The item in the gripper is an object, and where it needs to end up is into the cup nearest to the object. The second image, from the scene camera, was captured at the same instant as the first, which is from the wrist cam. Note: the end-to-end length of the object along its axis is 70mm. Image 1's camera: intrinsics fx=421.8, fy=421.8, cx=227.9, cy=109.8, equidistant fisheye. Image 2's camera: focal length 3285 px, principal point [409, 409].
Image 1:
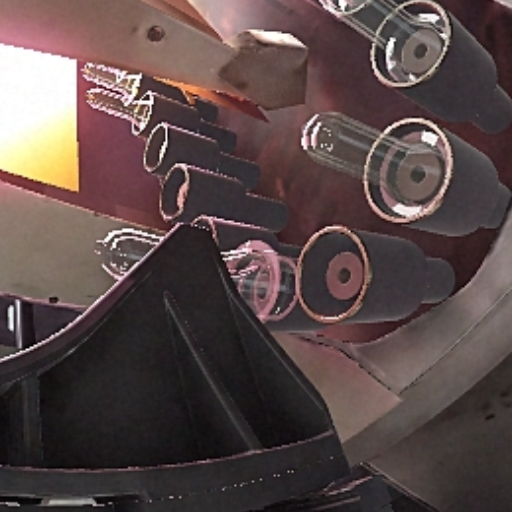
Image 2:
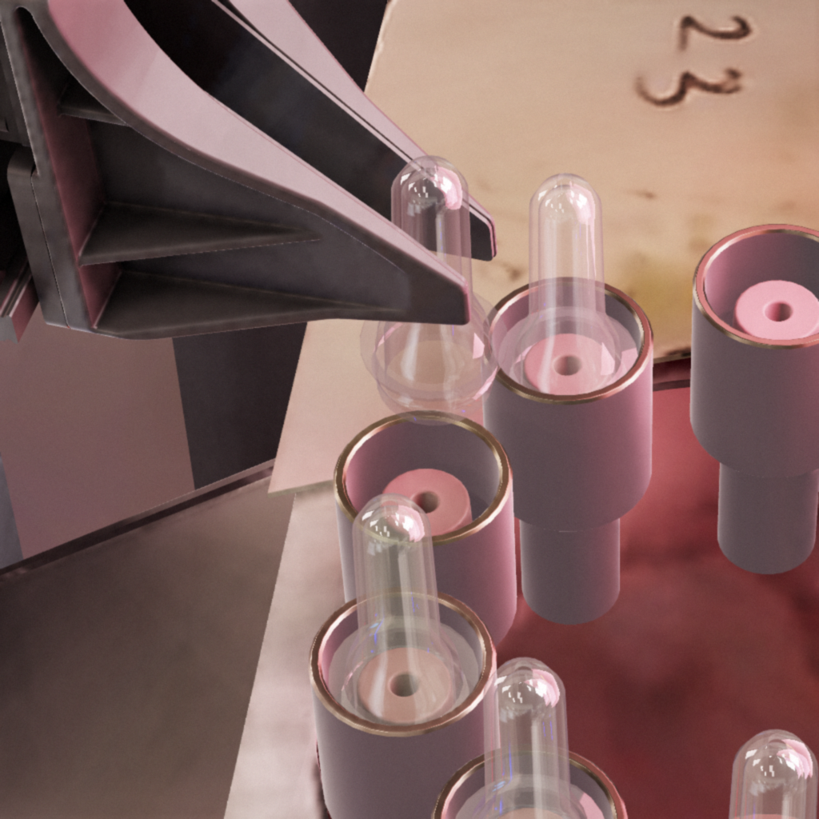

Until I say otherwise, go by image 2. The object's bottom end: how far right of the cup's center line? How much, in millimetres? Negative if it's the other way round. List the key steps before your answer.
Leading end at [434, 379], cup at [422, 475]
Gap along the axis ≈ 18.7 mm
Pushed straight in, it lands at [438, 436]
Its miss has a component of 18.6 px right
Scale that way ≈ 4.57 px/mm
Offset = 18.6 / 4.57 = 4.1 mm
Answer: +4.1
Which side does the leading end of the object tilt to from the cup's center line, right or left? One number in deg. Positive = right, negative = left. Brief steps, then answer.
Leading end at [434, 379]
50 mm back along its center line: [430, 227]
If it were straight, that would be at [424, 215]
The difference has a component of 5.4 px right
At about 4.91 px/mm, that's 5.4 / 4.91 = 1.1 mm
Its tail end leans asin(1.1 / 50) = 1° that way, so its leading end points left
Answer: -1
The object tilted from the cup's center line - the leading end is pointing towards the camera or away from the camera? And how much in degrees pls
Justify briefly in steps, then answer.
If it were straight, the object would be seen about 42° from end-on
It's seen about 38° from end-on
Its tail end leans 42 - 38 = 4° towards the camera, so its leading end points away from the camera
Answer: away, 4°
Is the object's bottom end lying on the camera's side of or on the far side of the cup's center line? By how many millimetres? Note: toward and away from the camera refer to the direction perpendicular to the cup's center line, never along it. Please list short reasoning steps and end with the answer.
Image 2: leading end at [434, 379], cup at [422, 475]
Image 1: leading end at [275, 288], cup at [329, 274]
Let g be the gap along the axis, d the offset away from image 2's camera, and s the offset to the right in image 2
s ≈ 4.1 mm
In image 2 it looks 20.4 mm out along the axis: 0.65 g + 0.76 d = 20.4
In image 1 it looks 7.0 mm across the axis (down is positive): 0.85 d - 0.53 s = 7.0
Solving: g = 18.8 mm, d = 10.8 mm
Answer: far side, 10.8 mm
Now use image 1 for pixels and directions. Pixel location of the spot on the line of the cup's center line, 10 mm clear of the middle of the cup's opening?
[311, 273]
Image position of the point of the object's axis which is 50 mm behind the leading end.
[156, 262]
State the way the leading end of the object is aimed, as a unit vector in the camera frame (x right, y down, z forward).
[0.79, 0.38, 0.48]
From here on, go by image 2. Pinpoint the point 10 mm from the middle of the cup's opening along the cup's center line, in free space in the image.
[420, 445]
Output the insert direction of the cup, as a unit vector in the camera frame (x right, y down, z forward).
[0.05, 0.66, 0.75]
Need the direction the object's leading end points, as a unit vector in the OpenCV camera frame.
[0.02, 0.61, 0.79]
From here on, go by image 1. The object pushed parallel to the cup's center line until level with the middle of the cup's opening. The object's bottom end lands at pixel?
[310, 290]
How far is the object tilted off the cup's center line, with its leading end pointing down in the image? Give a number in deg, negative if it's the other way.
+4
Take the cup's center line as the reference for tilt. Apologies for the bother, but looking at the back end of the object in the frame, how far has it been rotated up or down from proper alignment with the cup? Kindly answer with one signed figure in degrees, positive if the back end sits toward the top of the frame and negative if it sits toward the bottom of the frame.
+4°
